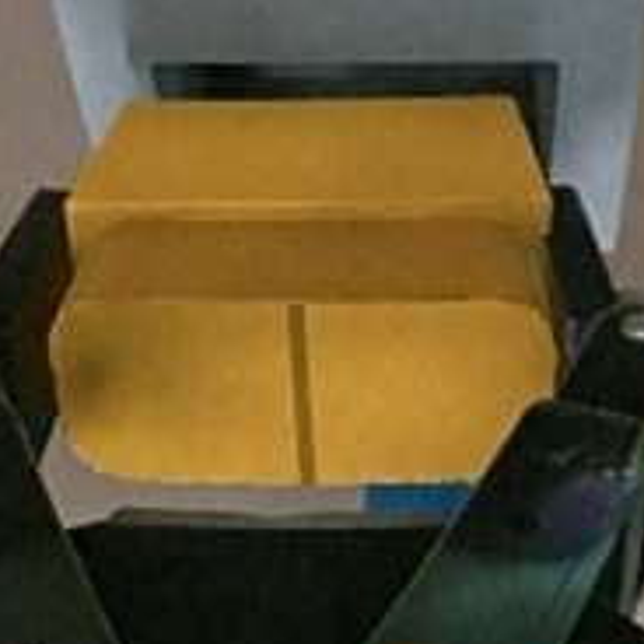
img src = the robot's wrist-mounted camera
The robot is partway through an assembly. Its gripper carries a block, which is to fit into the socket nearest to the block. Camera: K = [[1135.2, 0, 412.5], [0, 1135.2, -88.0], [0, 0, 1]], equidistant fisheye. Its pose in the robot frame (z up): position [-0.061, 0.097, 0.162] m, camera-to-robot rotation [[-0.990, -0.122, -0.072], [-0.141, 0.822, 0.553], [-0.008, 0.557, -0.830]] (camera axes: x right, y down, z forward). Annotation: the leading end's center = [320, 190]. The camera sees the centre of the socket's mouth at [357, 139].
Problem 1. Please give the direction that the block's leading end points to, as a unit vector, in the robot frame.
[-0.01, 0.38, -0.92]
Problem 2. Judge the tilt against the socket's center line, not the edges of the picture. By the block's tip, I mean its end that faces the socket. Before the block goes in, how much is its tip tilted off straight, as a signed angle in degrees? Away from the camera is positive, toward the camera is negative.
+22°
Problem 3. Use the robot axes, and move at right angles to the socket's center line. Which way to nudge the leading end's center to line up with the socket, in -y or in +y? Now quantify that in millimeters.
-y, 2.1 mm
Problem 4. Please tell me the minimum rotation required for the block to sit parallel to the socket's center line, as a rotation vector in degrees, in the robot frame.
[-22, -1, 0]
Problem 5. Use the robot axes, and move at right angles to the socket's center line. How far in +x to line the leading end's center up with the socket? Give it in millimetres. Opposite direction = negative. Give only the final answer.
-5.3
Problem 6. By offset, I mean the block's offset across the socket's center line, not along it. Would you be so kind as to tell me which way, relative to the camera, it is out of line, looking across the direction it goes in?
Away from the camera
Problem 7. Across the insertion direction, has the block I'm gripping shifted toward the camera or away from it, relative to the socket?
It has shifted away from the camera.
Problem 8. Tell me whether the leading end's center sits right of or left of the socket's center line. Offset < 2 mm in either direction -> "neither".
Left
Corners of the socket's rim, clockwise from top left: [149, 62], [560, 60], [547, 204], [181, 204]
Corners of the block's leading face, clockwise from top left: [121, 100], [515, 94], [511, 270], [140, 274]
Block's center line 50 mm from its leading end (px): [304, 366]
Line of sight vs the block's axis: 26°
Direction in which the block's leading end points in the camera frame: [-0.04, -0.20, 0.98]
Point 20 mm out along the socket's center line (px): [352, 231]
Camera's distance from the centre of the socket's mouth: 19.0 cm
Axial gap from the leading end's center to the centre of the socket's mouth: 10.4 mm
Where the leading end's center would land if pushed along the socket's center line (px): [324, 144]
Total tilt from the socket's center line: 22°
